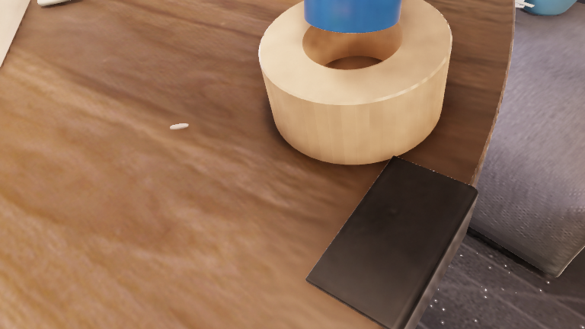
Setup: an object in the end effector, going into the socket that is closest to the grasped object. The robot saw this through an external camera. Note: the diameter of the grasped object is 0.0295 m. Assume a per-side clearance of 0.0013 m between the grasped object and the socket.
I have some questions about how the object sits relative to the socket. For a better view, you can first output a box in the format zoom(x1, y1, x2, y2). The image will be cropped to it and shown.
zoom(270, 0, 470, 200)
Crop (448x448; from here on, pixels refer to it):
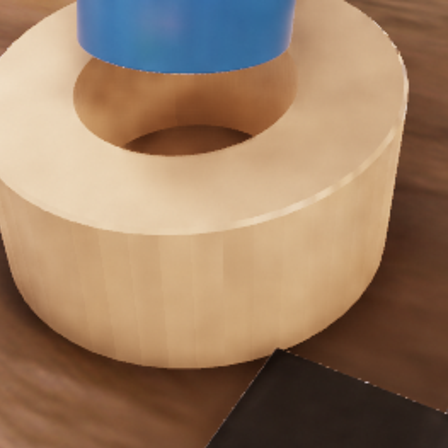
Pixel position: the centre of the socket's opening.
(183, 83)
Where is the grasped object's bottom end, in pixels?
(182, 37)
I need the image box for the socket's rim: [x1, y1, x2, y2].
[73, 21, 298, 155]
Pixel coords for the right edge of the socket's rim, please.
(298, 73)
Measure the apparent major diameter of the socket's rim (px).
226
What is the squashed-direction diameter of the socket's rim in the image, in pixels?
133
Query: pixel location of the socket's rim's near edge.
(187, 155)
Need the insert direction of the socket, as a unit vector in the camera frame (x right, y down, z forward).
[0.15, 0.63, 0.77]
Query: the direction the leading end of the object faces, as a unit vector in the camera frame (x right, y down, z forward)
[0.02, 0.80, 0.60]
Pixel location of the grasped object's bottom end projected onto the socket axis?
(181, 44)
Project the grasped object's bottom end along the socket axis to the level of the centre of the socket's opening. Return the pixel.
(184, 76)
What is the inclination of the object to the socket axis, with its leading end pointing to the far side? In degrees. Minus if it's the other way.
-15
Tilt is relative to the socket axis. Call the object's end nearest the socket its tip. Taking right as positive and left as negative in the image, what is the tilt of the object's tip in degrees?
-6°
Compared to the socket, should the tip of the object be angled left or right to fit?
Right.
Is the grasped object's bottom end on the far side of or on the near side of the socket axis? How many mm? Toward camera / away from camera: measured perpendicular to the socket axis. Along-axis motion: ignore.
1.7 mm to the far side
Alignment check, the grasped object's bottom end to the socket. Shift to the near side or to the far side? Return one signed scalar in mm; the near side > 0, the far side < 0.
1.7
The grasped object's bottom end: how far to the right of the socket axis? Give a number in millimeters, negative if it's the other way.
0.2
